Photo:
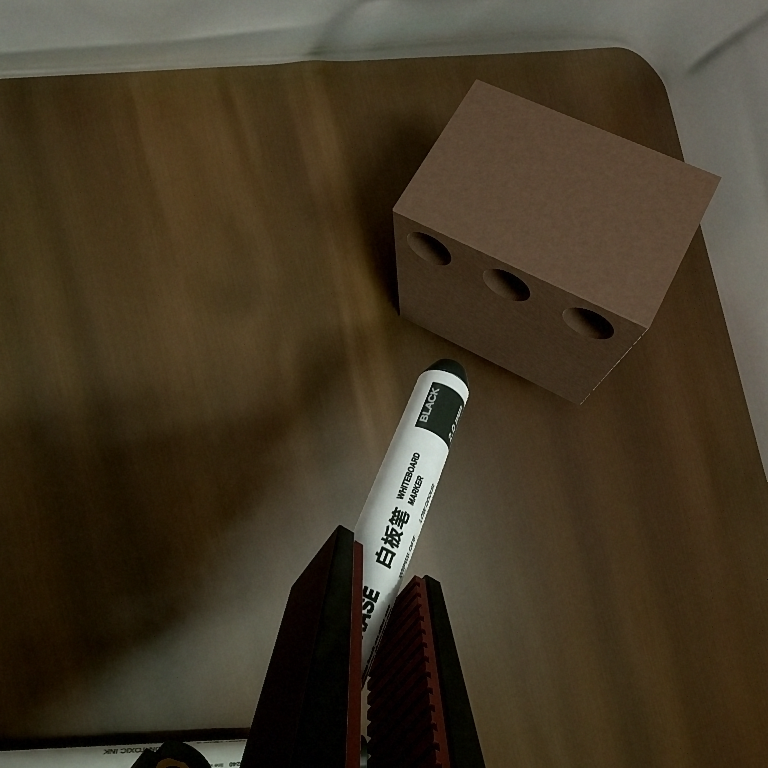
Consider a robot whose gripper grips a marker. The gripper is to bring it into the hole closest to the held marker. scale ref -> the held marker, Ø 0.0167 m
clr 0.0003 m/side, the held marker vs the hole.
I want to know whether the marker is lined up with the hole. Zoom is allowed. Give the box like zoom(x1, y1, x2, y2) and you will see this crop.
zoom(300, 220, 610, 530)
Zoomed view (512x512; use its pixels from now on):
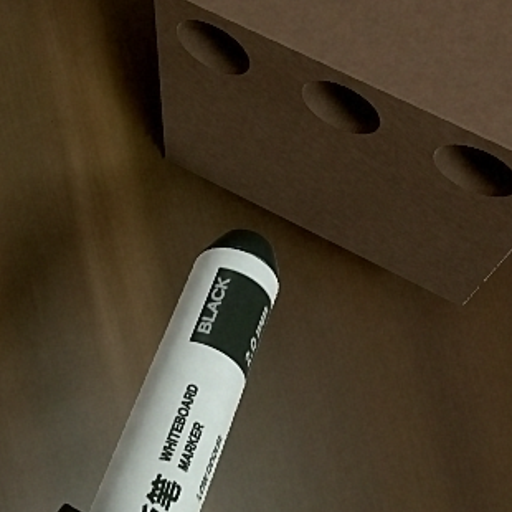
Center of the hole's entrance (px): [340, 107]
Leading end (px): [248, 245]
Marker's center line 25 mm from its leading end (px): [208, 347]
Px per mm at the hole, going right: 4.9
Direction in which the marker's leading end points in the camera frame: [0.35, -0.75, 0.56]
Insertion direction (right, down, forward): [0.50, -0.83, 0.24]
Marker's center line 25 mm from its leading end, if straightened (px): [186, 355]
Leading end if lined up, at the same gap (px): [259, 251]
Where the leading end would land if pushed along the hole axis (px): [330, 102]

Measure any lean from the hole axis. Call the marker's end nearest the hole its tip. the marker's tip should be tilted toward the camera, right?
yes

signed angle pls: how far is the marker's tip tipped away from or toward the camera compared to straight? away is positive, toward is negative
+19°
